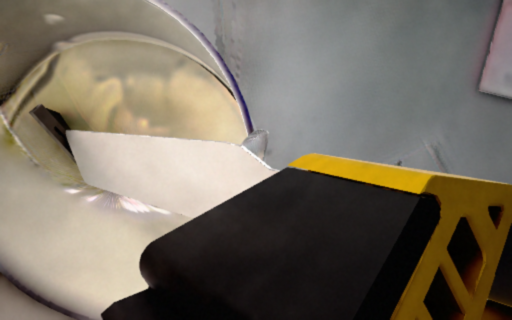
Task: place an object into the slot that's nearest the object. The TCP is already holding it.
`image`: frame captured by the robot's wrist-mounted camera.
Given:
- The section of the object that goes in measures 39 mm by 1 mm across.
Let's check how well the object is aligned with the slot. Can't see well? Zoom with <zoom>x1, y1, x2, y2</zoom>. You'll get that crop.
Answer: <zoom>40, 60, 200, 220</zoom>
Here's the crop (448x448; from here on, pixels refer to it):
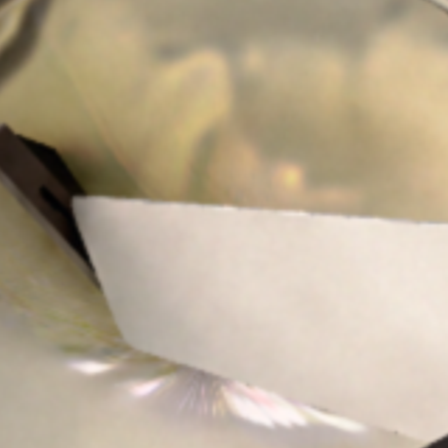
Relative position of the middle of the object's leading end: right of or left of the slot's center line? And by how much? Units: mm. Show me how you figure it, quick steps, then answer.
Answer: Leading end at (97, 270), slot at (97, 250)
Gap along the axis ≈ 6.3 mm
Pushed straight in, it lands at (91, 269)
Its miss has a component of 6.3 px left
Scale that way ≈ 4.21 px/mm
Offset = 6.3 / 4.21 = 1.5 mm
Answer: 1.5 mm left
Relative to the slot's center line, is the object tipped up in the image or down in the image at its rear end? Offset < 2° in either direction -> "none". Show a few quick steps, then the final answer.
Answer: Leading end at (97, 270)
50 mm back along its center line: (165, 285)
If it were straight, that would be at (149, 279)
The difference has a component of 6.3 px down in the image
At about 4.67 px/mm, that's 6.3 / 4.67 = 1.3 mm
Its rear end leans asin(1.3 / 50) = 1° that way, so its leading end points up in the image
Answer: none
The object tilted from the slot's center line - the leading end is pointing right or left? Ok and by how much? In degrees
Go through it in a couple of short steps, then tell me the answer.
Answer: Leading end at (97, 270)
50 mm back along its center line: (165, 285)
If it were straight, that would be at (149, 279)
The difference has a component of 16.0 px right
At about 4.7 px/mm, that's 16.0 / 4.7 = 3.4 mm
Its rear end leans asin(3.4 / 50) = 4° that way, so its leading end points left
Answer: 4° left
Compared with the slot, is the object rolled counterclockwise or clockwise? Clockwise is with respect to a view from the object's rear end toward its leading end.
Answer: clockwise
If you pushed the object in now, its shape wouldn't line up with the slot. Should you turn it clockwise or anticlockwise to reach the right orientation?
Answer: Turn it anticlockwise.
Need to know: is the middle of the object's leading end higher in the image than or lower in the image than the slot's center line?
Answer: lower
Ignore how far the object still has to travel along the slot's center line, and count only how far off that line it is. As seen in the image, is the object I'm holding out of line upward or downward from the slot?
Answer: downward
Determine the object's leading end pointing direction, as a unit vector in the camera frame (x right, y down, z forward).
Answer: [-0.55, -0.07, 0.83]
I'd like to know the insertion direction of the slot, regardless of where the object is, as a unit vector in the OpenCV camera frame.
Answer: [-0.49, -0.04, 0.87]
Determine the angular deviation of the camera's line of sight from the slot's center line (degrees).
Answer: 12
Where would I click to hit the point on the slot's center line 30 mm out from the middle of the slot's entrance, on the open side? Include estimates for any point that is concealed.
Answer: (126, 253)
